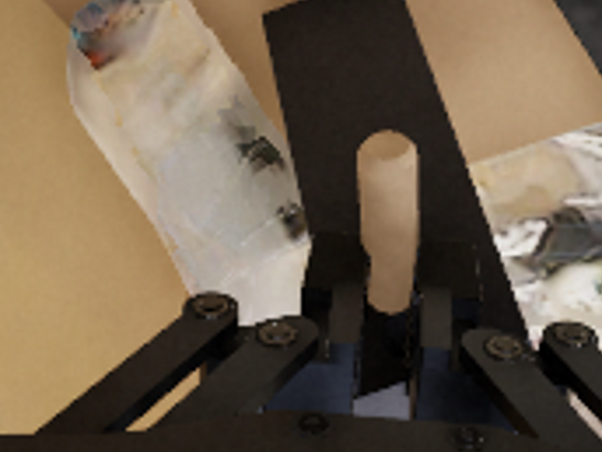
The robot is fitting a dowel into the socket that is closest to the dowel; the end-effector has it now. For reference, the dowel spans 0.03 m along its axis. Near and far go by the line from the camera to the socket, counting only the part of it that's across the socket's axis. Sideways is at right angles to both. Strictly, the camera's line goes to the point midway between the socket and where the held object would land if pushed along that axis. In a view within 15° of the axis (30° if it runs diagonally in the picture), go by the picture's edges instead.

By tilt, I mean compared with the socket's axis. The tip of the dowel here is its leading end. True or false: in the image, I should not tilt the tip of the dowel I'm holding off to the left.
True

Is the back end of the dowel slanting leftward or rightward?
It slants rightward.
